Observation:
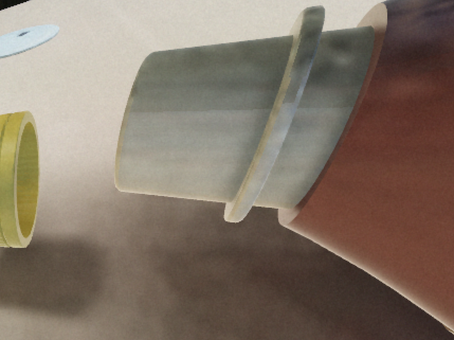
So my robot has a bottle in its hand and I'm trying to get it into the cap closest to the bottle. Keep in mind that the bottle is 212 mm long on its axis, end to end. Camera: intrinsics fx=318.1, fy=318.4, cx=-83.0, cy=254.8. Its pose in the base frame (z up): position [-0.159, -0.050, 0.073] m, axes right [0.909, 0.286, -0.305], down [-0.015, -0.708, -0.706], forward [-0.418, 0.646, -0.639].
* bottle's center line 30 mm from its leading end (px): (375, 126)
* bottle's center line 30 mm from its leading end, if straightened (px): (364, 101)
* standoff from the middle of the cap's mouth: 19.4 mm

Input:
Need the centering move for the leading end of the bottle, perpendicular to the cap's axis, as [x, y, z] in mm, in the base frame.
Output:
[-0.9, -7.9, -6.8]
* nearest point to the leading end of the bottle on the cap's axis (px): (129, 177)
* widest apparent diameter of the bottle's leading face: 142 px
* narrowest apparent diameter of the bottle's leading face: 23 px
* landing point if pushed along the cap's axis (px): (32, 137)

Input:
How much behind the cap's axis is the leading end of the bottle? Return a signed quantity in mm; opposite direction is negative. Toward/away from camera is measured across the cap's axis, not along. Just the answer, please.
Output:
3.5

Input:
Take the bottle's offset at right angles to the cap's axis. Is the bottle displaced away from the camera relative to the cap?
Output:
Yes
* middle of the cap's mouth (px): (29, 182)

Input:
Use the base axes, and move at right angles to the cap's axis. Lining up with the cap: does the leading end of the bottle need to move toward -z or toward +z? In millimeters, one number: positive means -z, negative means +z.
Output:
6.8

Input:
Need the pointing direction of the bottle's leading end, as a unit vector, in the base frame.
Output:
[-0.94, 0.35, 0.01]

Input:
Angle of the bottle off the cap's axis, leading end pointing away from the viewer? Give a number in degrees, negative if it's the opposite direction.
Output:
12

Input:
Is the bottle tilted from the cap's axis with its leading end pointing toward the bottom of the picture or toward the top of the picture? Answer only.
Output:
up

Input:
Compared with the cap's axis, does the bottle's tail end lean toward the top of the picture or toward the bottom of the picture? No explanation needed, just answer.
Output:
down
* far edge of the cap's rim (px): (38, 178)
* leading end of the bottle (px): (133, 126)

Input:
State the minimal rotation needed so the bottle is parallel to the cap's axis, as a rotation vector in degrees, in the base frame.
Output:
[0, -1, 14]
